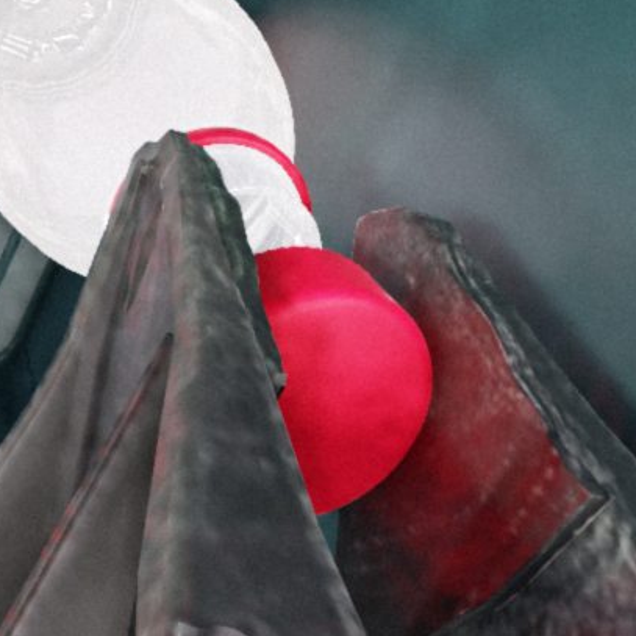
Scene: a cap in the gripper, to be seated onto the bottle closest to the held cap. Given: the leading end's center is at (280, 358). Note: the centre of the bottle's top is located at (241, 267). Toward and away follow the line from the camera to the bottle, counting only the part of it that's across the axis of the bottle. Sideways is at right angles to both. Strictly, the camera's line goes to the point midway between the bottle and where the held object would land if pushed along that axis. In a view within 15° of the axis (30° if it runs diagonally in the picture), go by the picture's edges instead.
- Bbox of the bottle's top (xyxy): [153, 185, 323, 345]
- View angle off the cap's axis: 36 degrees
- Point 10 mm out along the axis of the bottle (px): (264, 298)
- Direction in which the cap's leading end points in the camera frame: [-0.38, -0.33, 0.86]
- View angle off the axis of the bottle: 31 degrees
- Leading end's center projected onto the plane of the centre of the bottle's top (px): (243, 306)
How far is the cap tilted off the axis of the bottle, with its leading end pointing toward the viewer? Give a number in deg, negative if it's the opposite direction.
-1
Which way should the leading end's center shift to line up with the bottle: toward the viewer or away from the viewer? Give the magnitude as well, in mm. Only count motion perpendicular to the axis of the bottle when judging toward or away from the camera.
Toward, 5 mm
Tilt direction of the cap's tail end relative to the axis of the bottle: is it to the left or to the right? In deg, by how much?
Right, 1 degree
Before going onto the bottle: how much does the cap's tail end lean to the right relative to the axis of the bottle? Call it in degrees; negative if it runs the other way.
1
